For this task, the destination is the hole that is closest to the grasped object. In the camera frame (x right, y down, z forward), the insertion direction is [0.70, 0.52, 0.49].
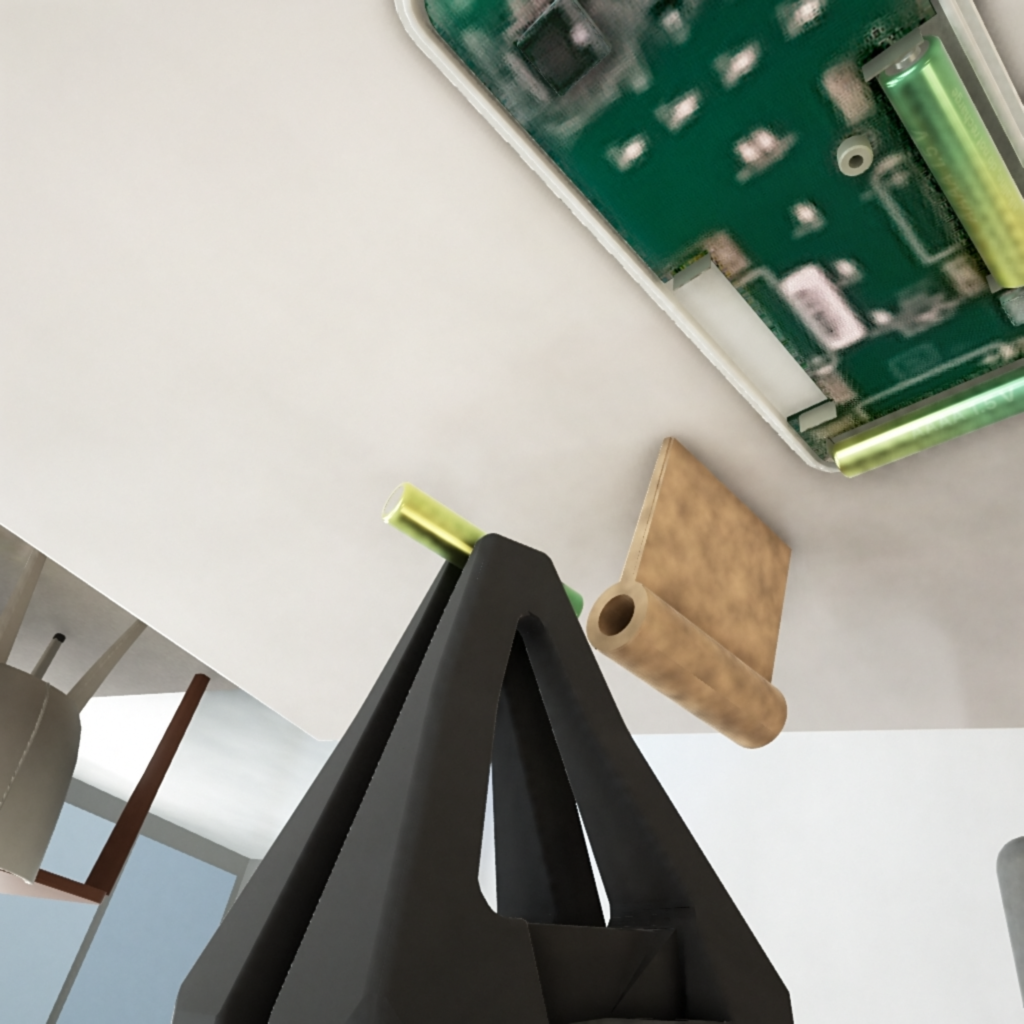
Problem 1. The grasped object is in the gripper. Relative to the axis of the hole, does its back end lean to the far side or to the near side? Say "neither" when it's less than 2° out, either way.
far side

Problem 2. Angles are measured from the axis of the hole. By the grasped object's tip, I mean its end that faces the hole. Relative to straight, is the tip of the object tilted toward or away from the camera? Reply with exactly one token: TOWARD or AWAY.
TOWARD
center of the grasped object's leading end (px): (573, 614)
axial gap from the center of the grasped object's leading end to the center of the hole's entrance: 9 mm
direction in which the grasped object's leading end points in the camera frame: [0.76, 0.51, 0.41]
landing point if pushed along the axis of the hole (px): (603, 634)
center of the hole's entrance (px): (616, 614)
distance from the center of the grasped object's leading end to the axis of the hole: 5 mm
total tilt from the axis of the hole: 6°
